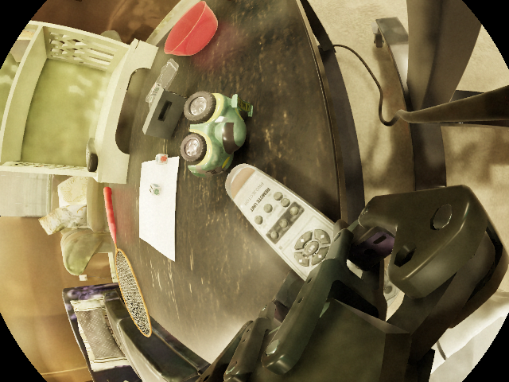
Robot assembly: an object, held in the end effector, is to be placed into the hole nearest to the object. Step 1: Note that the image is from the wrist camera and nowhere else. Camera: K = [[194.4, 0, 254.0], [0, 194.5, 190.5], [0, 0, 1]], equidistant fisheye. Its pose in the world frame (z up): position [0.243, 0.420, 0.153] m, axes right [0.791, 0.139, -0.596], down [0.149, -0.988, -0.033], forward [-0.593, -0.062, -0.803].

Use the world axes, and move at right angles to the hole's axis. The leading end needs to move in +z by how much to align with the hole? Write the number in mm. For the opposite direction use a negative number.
+3.2

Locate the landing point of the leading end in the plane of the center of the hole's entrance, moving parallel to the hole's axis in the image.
(166, 112)

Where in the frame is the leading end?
(232, 173)

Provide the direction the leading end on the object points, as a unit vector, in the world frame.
[-0.86, 0.49, 0.14]

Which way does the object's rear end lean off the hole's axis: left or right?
Right

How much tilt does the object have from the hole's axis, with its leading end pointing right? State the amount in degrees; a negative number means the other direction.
-4

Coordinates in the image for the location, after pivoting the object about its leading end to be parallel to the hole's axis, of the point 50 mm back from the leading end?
(270, 208)

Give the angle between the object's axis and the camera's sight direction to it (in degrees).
60°

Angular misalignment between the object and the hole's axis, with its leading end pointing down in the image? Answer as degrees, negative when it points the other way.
-7

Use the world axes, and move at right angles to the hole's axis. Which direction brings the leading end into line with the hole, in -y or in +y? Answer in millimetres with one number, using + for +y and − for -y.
+1.6

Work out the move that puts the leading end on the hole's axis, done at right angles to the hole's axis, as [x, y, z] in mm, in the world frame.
[0.8, 1.6, 3.2]

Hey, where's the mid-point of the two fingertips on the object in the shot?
(323, 255)

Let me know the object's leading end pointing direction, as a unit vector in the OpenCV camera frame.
[-0.70, -0.61, 0.37]

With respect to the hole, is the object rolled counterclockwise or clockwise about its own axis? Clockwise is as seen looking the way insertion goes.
Clockwise

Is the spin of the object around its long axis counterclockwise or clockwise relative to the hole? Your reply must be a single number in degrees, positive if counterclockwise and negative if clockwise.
-7

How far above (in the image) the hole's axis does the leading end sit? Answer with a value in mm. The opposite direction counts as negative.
-3.4

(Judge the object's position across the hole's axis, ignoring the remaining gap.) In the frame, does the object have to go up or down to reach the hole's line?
It has to go up in the frame.

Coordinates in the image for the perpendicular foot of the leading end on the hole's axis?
(231, 171)

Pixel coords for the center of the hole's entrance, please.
(164, 111)

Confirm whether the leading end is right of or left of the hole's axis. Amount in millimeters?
Right, 1.4 mm
